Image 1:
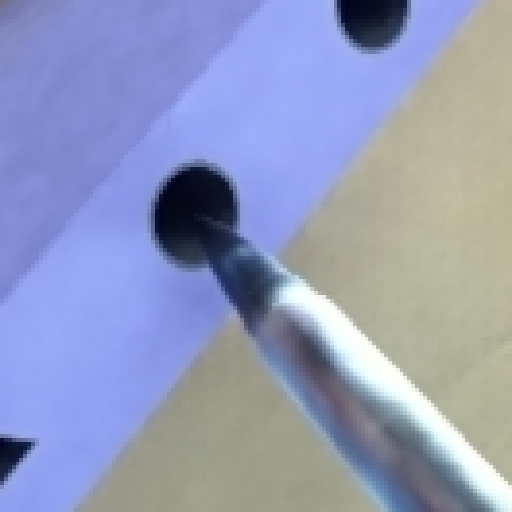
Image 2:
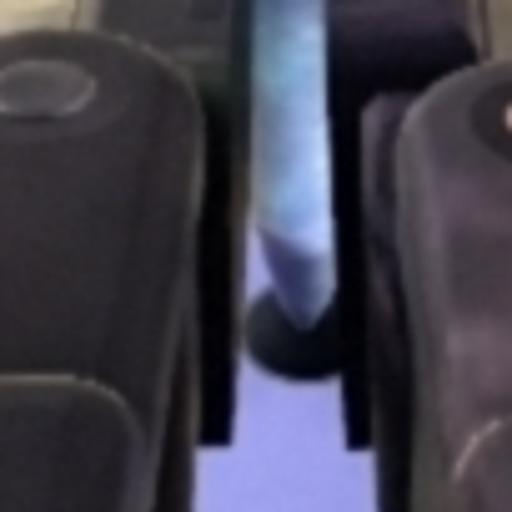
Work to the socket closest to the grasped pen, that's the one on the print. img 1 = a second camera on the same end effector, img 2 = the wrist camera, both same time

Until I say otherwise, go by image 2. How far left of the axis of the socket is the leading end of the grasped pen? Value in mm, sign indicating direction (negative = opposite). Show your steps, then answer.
Leading end at x=304, y=326, socket at x=307, y=330
Gap along the axis ≈ 1.1 mm
Pushed straight in, it lands at x=304, y=334
Its miss has a component of 3.0 px left
Scale that way ≈ 11.31 px/mm
Offset = 3.0 / 11.31 = 0.3 mm
Final answer: 0.3
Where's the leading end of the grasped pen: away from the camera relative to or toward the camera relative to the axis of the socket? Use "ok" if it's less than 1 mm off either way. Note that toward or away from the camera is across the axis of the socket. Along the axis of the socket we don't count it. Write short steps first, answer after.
Image 2: leading end at x=304, y=326, socket at x=307, y=330
Image 1: leading end at x=197, y=218, socket at x=195, y=215
Let g be the gap along the axis, d the offset away from image 2's camera, and s the offset to the right in image 2
s ≈ -0.3 mm
In image 2 it looks 0.3 mm out along the axis: 0.63 g + 0.77 d = 0.3
In image 1 it looks 0.3 mm across the axis (down is positive): -0.84 d + 0.54 s = 0.3
Solving: g = 1.1 mm, d = -0.5 mm
Final answer: ok
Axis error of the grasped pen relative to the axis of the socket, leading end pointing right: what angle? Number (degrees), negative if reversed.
0
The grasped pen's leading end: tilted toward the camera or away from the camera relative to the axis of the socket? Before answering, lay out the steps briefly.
If it were straight, the grasped pen would be seen about 39° from end-on
It's seen about 20° from end-on
Its rear end leans 39 - 20 = 19° toward the camera, so its leading end points away from the camera
Final answer: away
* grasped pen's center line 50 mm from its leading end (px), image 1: x=386, y=434
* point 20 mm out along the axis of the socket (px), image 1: x=305, y=242
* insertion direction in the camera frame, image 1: [-0.63, -0.10, 0.77]
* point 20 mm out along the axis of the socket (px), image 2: x=309, y=173
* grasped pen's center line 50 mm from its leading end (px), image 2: x=302, y=71
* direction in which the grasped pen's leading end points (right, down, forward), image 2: [-0.02, 0.42, 0.91]
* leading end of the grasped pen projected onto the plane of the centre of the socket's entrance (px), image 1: x=191, y=216
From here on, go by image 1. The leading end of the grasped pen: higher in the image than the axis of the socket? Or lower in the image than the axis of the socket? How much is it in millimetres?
lower, 0.3 mm
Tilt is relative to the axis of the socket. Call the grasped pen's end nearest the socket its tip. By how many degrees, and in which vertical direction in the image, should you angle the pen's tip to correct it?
16° down
